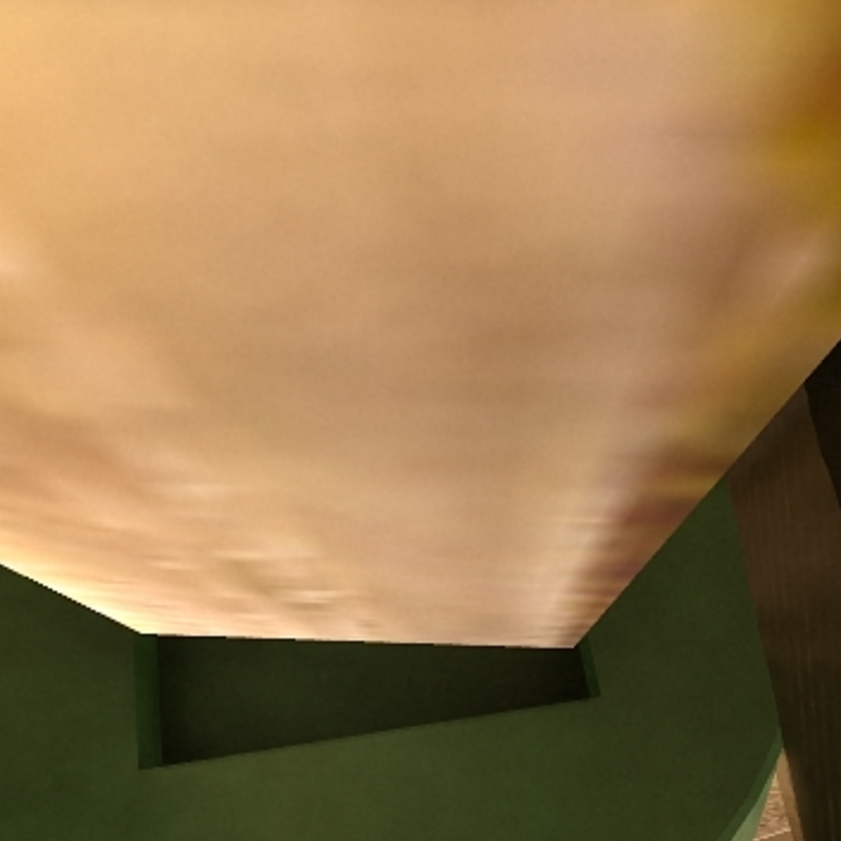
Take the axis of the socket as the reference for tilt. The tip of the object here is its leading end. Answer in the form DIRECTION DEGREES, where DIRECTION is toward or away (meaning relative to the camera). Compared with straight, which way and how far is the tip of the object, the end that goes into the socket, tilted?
away 21
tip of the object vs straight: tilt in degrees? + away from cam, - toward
+21°
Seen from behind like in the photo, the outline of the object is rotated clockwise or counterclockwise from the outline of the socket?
clockwise
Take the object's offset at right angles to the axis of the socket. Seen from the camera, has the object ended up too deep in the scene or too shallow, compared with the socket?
Too deep
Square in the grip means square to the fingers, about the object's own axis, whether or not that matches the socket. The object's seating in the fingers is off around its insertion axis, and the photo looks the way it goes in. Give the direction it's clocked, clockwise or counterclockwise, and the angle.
clockwise, 10°
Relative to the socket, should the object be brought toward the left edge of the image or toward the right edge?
It should be brought toward the left edge.
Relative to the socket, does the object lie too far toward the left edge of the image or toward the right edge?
It lies too far toward the right edge.
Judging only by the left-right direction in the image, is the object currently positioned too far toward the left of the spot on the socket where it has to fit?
No
